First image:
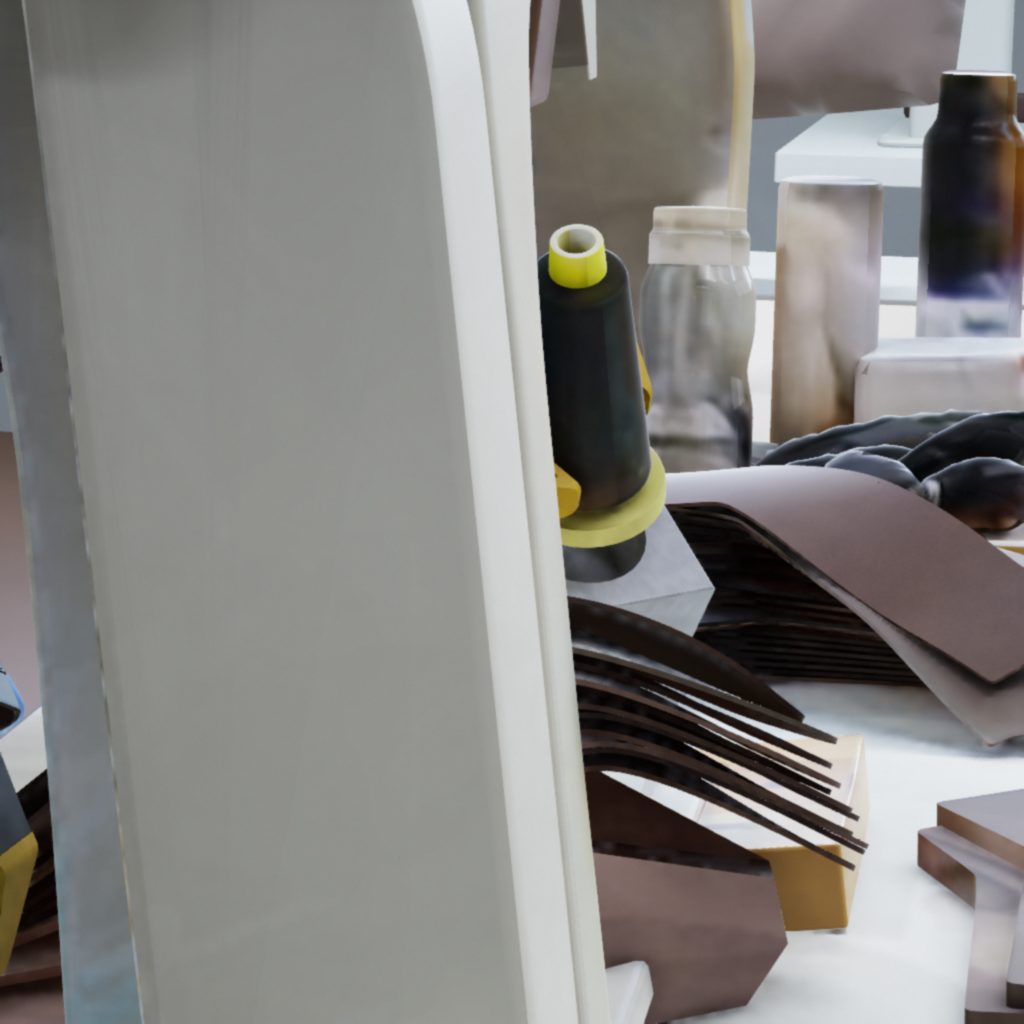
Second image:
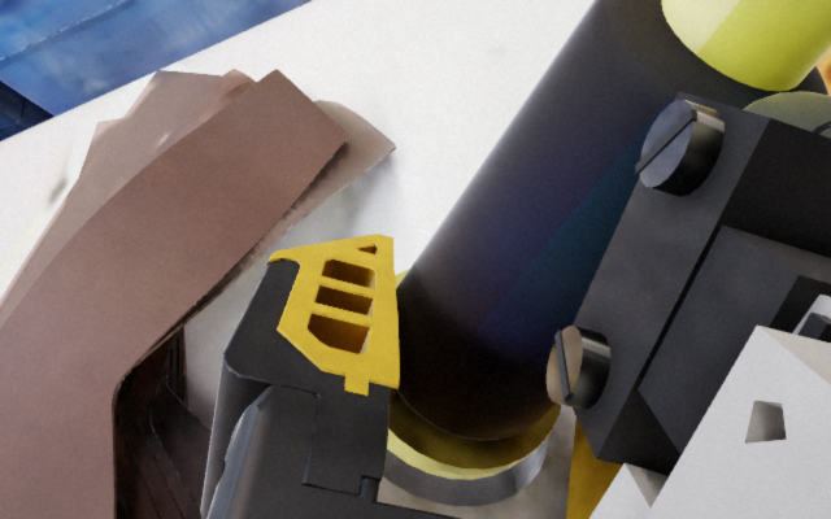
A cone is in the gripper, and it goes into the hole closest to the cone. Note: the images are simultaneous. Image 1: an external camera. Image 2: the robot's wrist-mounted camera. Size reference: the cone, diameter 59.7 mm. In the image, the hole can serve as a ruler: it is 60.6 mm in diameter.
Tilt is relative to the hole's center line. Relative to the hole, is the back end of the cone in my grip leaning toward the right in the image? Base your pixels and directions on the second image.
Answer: Yes
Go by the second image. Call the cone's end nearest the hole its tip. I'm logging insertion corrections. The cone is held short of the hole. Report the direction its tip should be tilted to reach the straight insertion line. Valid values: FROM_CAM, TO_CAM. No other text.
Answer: TO_CAM
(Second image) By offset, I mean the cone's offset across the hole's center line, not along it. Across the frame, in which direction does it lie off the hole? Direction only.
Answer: left
